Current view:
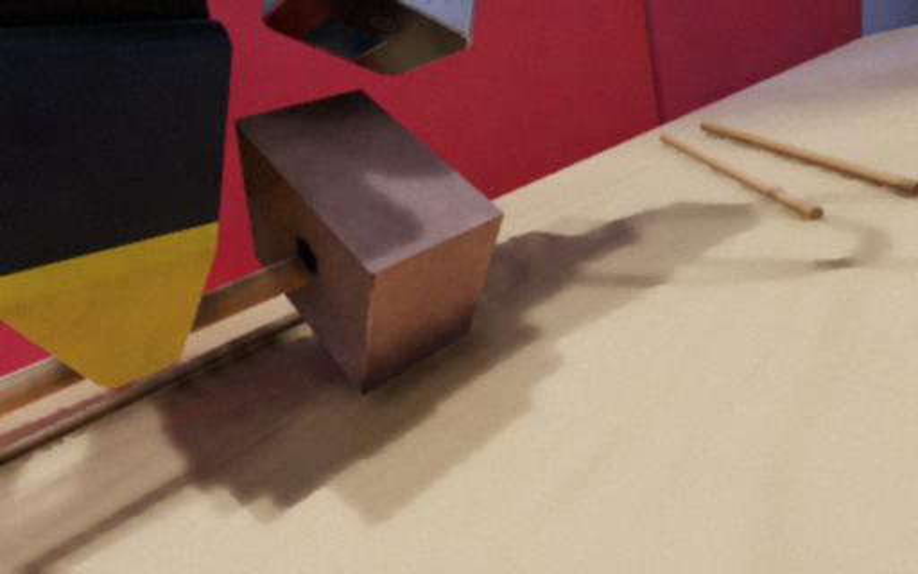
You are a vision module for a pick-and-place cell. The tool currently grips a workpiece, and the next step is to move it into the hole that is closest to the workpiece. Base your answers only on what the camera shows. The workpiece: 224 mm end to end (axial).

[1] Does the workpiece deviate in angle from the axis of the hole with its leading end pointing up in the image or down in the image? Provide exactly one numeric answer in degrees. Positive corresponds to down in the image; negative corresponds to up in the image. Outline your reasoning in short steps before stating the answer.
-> Leading end at [301, 269]
50 mm back along its center line: [82, 362]
If it were straight, that would be at [82, 361]
The difference has a component of 0.8 px down in the image
At about 4.95 px/mm, that's 0.8 / 4.95 = 0.2 mm
Its rear end leans asin(0.2 / 50) = 0° that way
=> 0
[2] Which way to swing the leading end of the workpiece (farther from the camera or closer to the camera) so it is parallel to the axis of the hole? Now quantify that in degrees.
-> 1° closer
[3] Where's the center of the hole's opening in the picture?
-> [307, 255]
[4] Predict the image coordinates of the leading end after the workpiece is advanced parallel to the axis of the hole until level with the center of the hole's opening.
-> [308, 266]
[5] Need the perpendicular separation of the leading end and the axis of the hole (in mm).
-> 3.7
